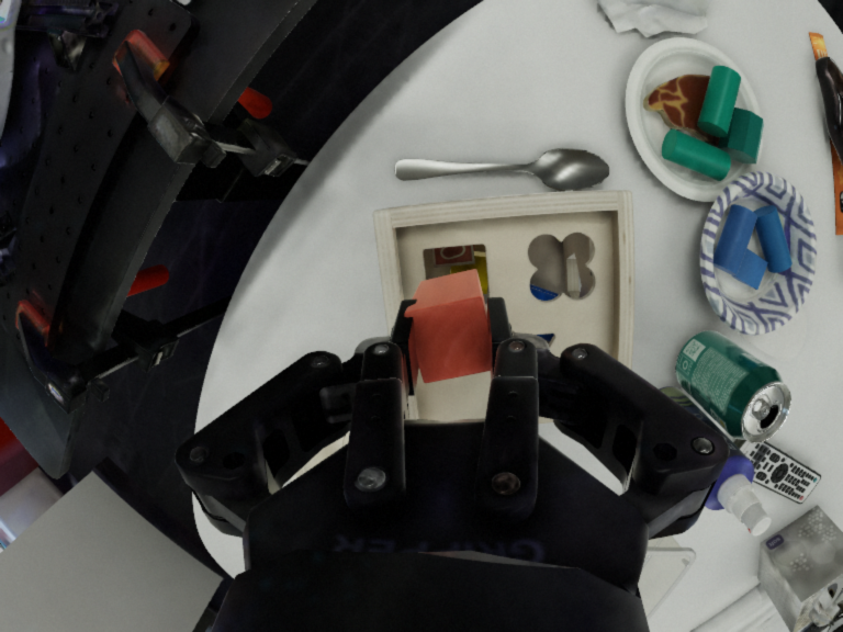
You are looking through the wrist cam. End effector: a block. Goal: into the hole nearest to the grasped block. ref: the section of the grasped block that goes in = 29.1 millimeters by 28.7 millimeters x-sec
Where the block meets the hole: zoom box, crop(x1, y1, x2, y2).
crop(360, 180, 540, 360)
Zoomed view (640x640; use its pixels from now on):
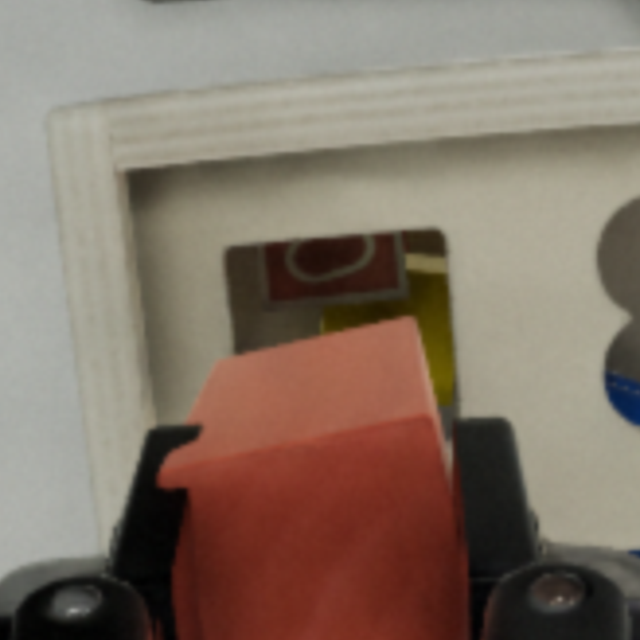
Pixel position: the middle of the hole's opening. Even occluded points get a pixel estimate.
[343, 347]
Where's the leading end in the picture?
[338, 435]
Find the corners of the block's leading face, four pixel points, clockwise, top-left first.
[213, 360], [414, 312], [461, 509], [265, 553]
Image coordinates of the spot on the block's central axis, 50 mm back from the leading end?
[326, 545]
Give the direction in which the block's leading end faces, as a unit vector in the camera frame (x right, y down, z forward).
[0.10, -0.27, 0.96]
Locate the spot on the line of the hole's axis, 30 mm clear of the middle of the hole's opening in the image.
[344, 387]
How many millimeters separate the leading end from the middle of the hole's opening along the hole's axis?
Unclear when looking along the axis: roughly 5 to 30 mm. A side view would help.
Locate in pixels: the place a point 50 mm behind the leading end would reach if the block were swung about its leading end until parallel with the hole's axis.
[338, 545]
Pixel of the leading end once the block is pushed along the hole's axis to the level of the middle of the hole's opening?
[338, 394]
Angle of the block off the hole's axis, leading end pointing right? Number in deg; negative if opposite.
2
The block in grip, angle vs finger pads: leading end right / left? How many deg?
0 degrees
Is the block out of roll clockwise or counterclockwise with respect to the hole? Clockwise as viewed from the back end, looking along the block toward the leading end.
counterclockwise
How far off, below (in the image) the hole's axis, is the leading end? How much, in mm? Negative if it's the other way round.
8
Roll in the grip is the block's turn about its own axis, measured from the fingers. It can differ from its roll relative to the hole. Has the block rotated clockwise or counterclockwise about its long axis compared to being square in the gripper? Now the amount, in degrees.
counterclockwise, 11 degrees
